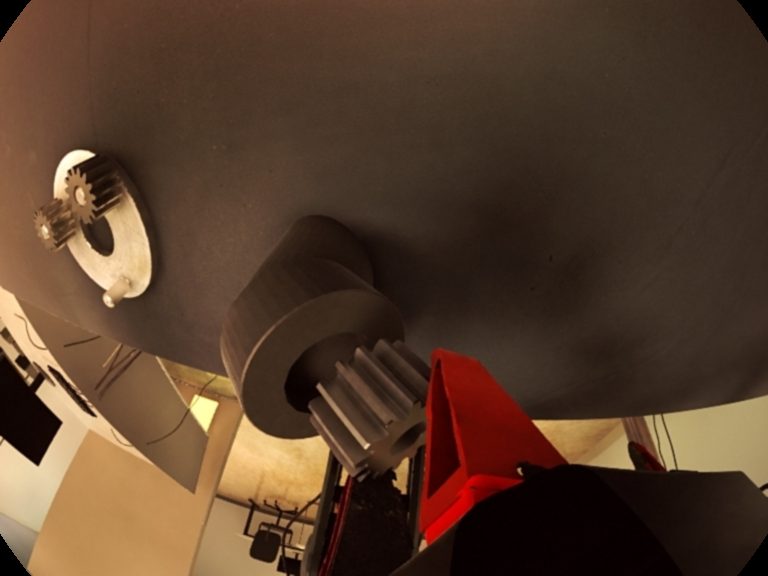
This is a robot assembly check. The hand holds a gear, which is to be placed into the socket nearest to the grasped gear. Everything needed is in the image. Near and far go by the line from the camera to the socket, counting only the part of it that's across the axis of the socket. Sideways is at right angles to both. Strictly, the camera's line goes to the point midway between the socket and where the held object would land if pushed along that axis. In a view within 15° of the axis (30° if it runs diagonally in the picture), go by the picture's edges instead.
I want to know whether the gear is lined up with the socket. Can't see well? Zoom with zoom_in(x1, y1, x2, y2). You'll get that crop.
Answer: zoom_in(140, 170, 440, 470)
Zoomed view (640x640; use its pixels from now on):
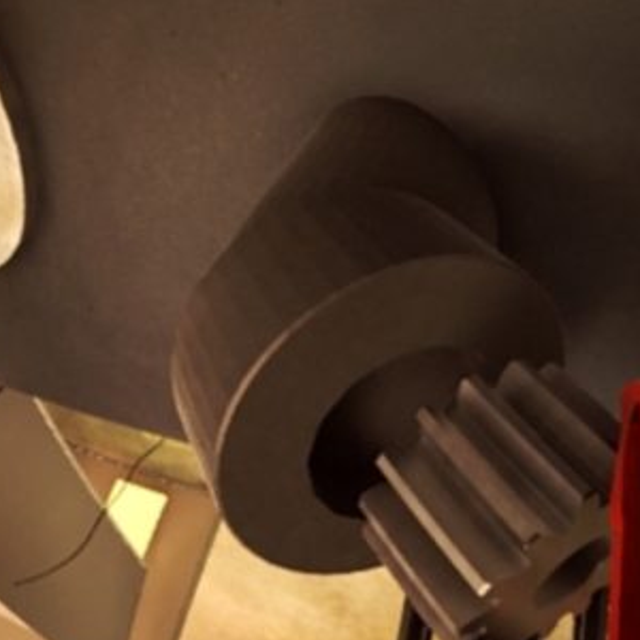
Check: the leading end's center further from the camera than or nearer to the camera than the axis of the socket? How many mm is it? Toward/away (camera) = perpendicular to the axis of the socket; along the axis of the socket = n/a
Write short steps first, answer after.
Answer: Leading end at (472, 463), socket at (410, 439)
Gap along the axis ≈ 21.2 mm
Pushed straight in, it lands at (408, 390)
Its miss has a component of 39.1 px nearer to the camera
Scale that way ≈ 3.44 px/mm
Offset = 39.1 / 3.44 = 11.4 mm
So: 11.4 mm nearer
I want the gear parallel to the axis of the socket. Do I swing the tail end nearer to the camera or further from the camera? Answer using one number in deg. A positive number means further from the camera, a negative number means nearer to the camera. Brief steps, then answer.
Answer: If it were straight, the gear would be seen about 56° from end-on
It's seen about 60° from end-on
Its tail end leans 60 - 56 = 4° further from the camera, so its leading end points nearer to the camera
So: -4
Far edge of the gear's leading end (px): (507, 506)
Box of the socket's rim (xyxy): [308, 344, 500, 519]
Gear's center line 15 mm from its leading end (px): (530, 527)
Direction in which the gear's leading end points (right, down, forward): [-0.61, -0.48, 0.63]
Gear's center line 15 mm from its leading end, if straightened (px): (529, 524)
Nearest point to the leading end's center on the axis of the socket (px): (471, 511)
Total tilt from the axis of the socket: 4 degrees
